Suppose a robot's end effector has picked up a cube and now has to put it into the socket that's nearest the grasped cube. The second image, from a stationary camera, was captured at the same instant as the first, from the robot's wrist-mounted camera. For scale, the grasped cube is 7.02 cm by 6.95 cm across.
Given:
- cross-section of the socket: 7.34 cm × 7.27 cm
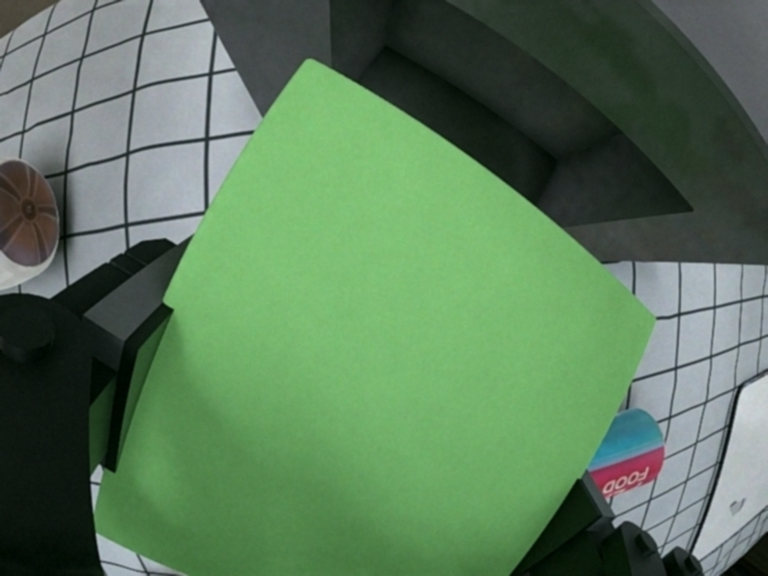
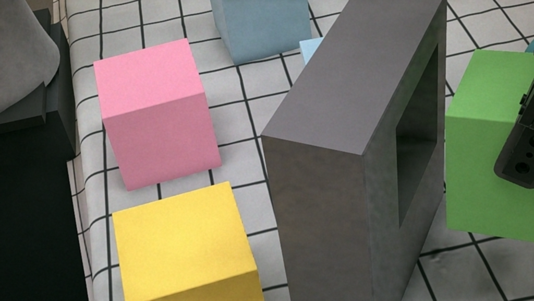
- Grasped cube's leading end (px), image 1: (438, 224)
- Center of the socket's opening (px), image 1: (466, 136)
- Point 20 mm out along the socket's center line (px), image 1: (423, 207)
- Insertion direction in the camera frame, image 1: [0.52, -0.86, 0.00]
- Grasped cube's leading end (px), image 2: (460, 137)
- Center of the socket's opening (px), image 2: (418, 136)
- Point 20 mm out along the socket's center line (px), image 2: (455, 143)
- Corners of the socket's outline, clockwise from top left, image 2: (438, 41), (437, 142), (399, 230), (395, 128)
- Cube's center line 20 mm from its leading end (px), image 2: (499, 141)
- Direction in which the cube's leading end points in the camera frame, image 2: [-0.91, -0.12, 0.40]
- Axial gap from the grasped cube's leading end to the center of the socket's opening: 22 mm
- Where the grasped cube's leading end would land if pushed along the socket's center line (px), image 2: (421, 130)
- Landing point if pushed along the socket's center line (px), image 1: (484, 147)

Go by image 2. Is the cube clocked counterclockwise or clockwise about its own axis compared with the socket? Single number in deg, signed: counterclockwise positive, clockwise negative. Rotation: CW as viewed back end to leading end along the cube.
-8

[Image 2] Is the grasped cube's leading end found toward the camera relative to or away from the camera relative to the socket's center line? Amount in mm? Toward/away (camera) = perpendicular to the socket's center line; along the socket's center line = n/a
Away, 3 mm

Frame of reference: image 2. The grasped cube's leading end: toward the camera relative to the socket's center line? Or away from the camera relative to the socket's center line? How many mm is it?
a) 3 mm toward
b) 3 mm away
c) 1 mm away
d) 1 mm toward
b

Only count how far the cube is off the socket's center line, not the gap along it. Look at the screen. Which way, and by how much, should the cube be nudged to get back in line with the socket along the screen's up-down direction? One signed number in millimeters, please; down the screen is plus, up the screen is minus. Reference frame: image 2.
+4 mm

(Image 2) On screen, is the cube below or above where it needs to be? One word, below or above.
above

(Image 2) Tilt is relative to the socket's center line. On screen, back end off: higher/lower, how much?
Higher, 4°

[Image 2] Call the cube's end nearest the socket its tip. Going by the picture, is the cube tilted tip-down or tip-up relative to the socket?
tip-down

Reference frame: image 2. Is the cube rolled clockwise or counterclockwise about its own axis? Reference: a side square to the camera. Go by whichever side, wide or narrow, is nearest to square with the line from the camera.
Counterclockwise
